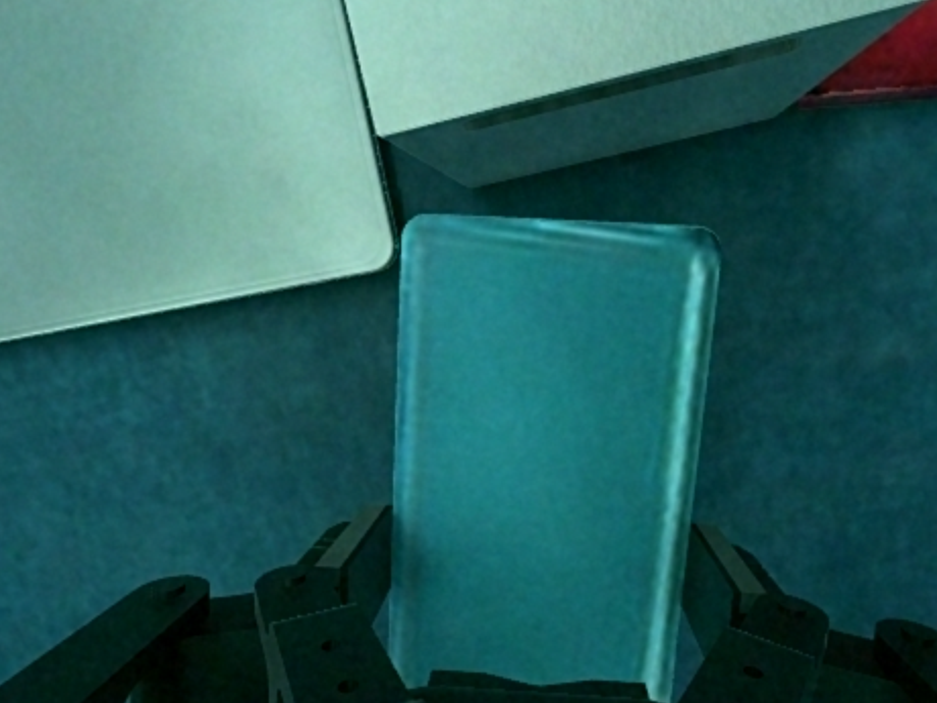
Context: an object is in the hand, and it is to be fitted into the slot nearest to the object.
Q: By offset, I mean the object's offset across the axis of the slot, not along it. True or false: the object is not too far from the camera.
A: True

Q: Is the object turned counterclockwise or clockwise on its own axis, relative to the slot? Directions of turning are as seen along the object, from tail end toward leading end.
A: Clockwise

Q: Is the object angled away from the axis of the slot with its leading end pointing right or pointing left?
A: Right

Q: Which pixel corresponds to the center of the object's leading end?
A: (558, 217)

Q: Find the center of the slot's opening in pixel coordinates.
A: (626, 86)

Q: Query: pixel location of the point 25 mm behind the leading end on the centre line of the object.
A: (554, 326)

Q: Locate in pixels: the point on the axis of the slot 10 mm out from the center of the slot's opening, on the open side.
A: (634, 132)

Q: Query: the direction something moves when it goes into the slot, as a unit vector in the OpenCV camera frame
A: [-0.20, -0.97, -0.15]

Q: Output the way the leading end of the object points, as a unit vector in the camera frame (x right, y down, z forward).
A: [0.03, -0.99, -0.17]

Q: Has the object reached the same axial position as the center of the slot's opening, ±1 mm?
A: No

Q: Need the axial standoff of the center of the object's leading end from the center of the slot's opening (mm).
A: 24.9

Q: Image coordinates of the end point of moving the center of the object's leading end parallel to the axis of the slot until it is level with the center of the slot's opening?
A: (536, 104)
